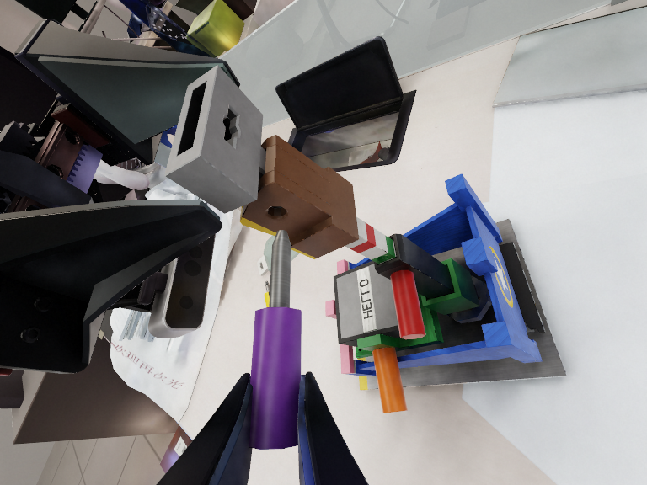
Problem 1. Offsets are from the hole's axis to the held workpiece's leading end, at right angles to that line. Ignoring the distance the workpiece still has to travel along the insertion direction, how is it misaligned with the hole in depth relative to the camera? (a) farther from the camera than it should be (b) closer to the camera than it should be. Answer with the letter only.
b

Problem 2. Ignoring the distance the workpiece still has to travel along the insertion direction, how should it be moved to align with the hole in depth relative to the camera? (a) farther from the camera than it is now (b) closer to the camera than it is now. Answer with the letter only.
a

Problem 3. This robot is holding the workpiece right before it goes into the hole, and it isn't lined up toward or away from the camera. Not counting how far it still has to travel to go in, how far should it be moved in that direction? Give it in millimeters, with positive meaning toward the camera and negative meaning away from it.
-4.1 mm

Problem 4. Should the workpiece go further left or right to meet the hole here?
left

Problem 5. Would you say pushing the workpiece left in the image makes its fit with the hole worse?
No

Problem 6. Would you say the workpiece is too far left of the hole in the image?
No

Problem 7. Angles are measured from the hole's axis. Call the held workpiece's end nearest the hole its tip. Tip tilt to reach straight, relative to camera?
6° away from the camera.

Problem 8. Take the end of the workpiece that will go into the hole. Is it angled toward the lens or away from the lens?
Toward the lens

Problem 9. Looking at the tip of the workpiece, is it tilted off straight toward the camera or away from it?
Toward
